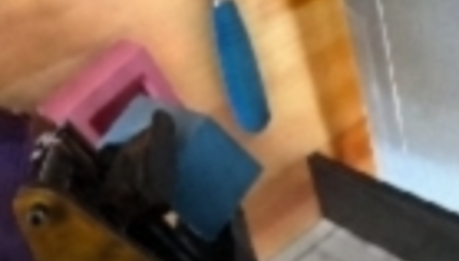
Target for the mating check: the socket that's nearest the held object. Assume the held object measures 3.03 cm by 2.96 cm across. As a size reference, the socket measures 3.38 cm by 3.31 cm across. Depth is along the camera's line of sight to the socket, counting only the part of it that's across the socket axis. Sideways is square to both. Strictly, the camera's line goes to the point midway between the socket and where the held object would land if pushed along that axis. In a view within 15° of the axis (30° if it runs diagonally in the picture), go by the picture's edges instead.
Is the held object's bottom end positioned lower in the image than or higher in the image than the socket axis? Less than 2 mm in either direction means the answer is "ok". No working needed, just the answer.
lower

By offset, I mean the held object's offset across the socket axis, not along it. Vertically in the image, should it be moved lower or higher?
Higher

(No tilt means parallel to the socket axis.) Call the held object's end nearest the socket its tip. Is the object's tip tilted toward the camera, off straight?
No.

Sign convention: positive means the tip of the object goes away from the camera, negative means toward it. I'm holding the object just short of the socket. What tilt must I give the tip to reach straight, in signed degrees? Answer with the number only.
-7

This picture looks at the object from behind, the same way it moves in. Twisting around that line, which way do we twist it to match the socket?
Clockwise.

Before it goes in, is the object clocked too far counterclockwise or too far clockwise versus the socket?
counterclockwise

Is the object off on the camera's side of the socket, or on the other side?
the camera's side

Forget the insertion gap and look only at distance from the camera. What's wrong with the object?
Too close to the camera.

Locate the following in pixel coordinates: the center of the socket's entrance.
x=134, y=122

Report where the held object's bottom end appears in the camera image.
x=140, y=142

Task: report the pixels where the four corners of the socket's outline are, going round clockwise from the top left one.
x=86, y=120, x=142, y=71, x=178, y=123, x=126, y=171

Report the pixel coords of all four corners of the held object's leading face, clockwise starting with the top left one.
x=138, y=92, x=186, y=134, x=142, y=191, x=91, y=150

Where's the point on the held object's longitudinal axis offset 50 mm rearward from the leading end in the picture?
x=196, y=172

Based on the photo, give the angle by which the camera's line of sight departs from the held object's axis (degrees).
25 degrees

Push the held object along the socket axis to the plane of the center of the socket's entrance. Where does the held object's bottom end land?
x=118, y=128
